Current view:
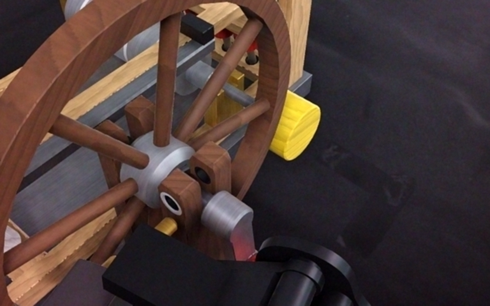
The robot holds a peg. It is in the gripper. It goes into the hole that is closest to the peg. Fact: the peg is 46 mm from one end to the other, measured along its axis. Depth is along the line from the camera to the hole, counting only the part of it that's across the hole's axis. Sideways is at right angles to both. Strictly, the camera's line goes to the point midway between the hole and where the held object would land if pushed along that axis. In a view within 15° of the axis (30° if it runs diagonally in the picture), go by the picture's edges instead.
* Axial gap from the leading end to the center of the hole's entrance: 3 mm
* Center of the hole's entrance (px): (171, 203)
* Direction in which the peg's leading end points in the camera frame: [0.62, -0.60, 0.51]
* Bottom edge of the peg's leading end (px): (178, 227)
